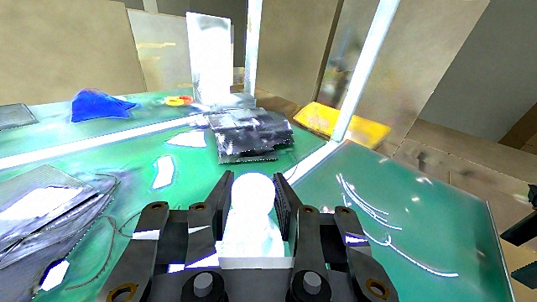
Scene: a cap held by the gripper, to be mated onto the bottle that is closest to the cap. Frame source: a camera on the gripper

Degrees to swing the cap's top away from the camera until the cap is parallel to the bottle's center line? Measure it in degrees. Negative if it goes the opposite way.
11
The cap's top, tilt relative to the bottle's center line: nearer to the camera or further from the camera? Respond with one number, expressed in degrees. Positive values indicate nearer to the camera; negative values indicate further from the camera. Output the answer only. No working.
11
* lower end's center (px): [252, 199]
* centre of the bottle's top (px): [252, 218]
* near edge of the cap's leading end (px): [250, 220]
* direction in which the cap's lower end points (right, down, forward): [-0.11, 0.70, 0.70]
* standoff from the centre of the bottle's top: 25.7 mm
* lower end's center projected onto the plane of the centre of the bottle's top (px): [250, 218]
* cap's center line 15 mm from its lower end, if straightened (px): [254, 187]
